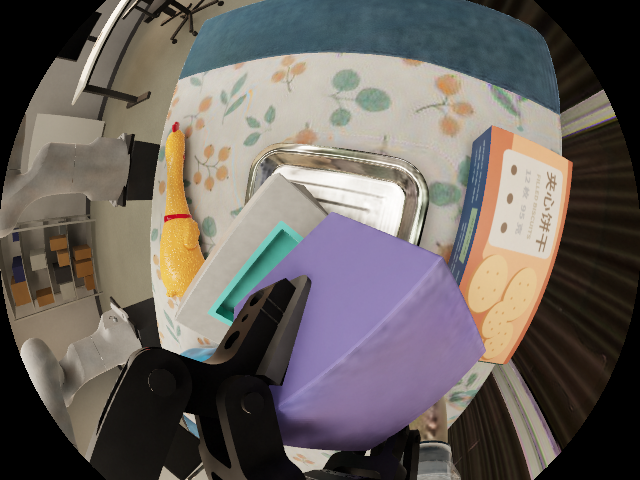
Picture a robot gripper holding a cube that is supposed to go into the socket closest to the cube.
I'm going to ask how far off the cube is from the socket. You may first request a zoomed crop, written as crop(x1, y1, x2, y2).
crop(130, 120, 440, 430)
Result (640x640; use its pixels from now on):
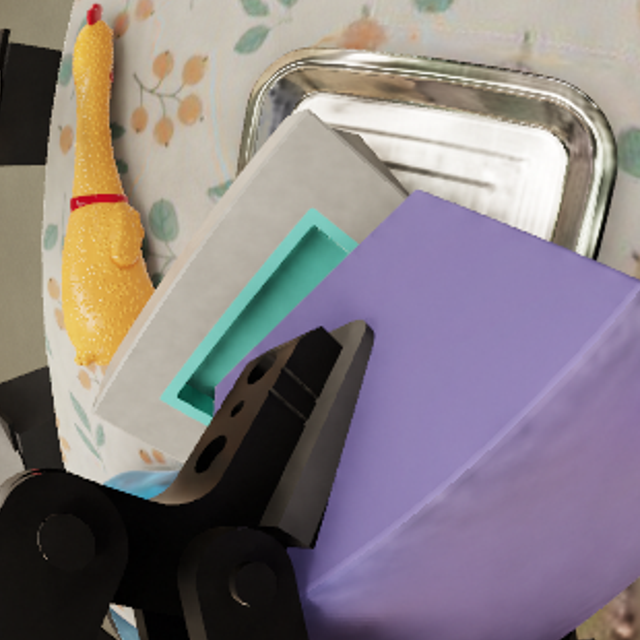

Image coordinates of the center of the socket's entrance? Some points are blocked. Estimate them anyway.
(327, 370)

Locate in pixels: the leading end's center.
(407, 369)

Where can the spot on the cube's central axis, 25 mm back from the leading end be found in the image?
(444, 423)

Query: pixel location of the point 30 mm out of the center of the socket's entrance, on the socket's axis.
(356, 417)

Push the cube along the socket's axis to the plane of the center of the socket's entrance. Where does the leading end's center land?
(365, 326)

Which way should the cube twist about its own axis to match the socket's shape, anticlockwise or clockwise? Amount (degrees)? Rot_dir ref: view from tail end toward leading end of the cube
4° anticlockwise

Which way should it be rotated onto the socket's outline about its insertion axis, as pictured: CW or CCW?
CCW

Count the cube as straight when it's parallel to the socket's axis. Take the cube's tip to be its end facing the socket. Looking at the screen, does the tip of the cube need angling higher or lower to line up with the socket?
Lower

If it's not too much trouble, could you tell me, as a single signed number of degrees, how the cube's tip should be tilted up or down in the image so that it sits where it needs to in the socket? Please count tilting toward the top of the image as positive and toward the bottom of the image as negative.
-3°

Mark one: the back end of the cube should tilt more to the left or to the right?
right

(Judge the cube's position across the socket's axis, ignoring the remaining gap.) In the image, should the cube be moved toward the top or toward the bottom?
Bottom

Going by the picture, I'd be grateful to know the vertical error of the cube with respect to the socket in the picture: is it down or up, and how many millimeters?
Up, 13.8 mm

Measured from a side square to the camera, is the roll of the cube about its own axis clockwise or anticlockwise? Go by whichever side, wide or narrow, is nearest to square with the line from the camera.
Anticlockwise
